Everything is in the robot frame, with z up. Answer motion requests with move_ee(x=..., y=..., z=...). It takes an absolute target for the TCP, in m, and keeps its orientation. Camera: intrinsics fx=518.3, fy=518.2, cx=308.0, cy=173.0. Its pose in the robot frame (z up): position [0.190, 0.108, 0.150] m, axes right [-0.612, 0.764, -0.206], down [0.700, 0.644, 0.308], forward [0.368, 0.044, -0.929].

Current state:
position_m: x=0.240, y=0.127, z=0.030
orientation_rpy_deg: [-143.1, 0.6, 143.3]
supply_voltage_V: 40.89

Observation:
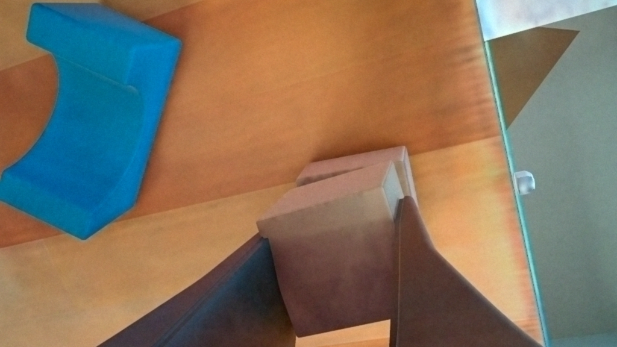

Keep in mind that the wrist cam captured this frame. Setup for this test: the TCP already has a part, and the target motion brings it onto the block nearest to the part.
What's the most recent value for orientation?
[-143.1, 0.6, 143.3]
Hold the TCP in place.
move_ee(x=0.240, y=0.127, z=0.030)
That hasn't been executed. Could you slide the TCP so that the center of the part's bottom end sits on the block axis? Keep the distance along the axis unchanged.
move_ee(x=0.240, y=0.127, z=0.030)
